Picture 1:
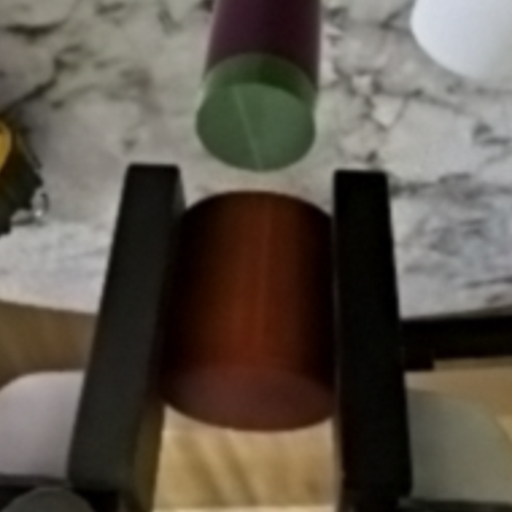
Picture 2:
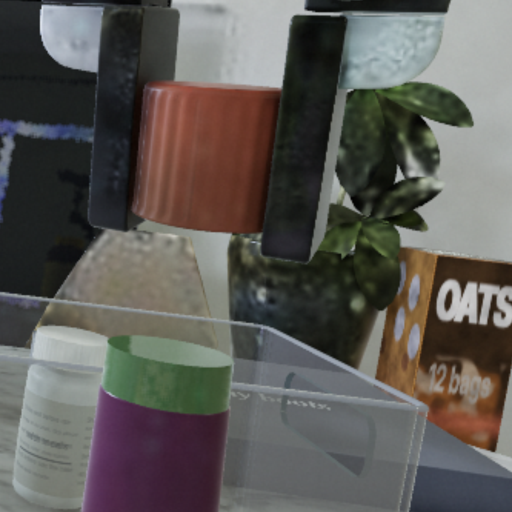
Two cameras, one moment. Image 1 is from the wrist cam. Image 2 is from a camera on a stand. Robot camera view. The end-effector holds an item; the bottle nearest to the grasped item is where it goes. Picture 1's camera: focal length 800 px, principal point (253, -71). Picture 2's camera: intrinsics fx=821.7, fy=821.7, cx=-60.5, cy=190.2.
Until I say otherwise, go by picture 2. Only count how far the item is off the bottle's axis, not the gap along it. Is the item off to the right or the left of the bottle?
It's off to the right.

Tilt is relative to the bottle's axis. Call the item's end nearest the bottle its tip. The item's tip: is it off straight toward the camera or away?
Away, by 9.1°.

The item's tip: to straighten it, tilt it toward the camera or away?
Toward, by 9.1°.

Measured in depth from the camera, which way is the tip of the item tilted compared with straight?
Away from the camera

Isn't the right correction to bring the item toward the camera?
Yes

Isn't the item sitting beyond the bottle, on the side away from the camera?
Yes
